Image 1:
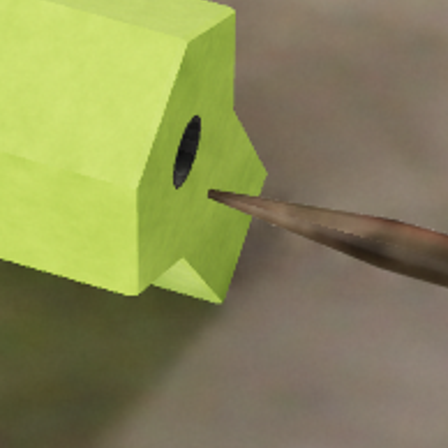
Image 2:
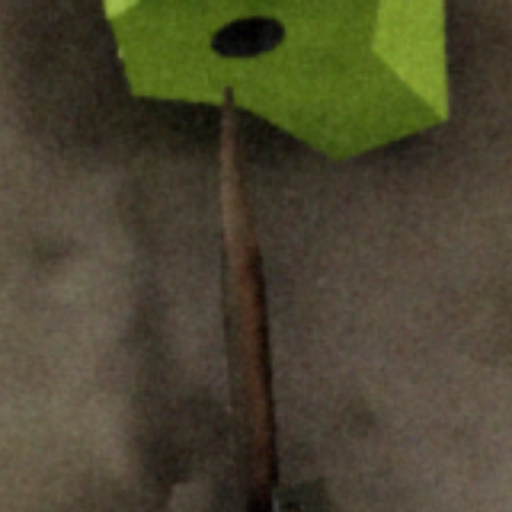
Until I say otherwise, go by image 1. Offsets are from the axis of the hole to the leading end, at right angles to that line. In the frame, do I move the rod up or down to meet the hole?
up
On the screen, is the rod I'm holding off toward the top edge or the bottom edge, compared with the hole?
bottom
